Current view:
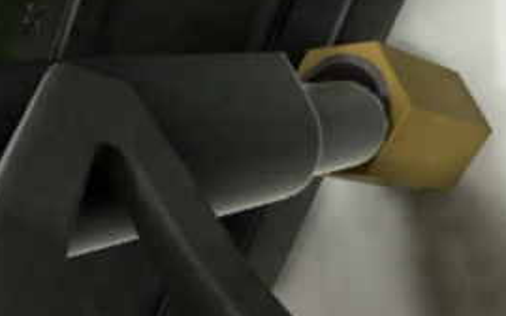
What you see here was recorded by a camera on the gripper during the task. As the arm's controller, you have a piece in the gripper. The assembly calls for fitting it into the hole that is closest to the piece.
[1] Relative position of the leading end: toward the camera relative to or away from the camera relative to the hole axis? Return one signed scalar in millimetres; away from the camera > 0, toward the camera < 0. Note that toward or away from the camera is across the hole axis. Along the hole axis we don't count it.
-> -10.3

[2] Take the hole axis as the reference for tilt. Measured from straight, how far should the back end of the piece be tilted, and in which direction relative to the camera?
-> 7°, away from the camera

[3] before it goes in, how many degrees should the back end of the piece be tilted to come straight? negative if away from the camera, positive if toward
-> -7°

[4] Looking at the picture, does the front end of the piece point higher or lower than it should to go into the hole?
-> higher

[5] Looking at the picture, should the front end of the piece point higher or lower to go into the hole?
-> lower

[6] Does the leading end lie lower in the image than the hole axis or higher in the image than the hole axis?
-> lower

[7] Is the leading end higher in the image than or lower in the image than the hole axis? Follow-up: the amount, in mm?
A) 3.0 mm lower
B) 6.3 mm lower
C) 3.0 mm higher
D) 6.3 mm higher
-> A

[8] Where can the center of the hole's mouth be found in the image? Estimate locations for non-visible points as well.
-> [335, 108]

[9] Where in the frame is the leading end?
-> [345, 123]

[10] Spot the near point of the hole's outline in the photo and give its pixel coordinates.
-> [378, 119]

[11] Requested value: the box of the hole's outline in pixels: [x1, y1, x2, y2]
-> [295, 62, 380, 155]

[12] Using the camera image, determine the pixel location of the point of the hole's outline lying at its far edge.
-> [297, 99]

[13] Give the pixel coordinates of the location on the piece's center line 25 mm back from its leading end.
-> [287, 132]

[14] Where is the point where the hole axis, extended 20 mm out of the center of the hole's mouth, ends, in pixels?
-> [288, 96]

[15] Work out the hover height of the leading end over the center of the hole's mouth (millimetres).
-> 8.8

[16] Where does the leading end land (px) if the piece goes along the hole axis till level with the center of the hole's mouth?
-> [365, 128]

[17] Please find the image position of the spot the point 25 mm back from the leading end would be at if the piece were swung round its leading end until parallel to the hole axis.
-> [282, 107]

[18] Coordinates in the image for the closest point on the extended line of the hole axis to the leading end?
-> [315, 103]
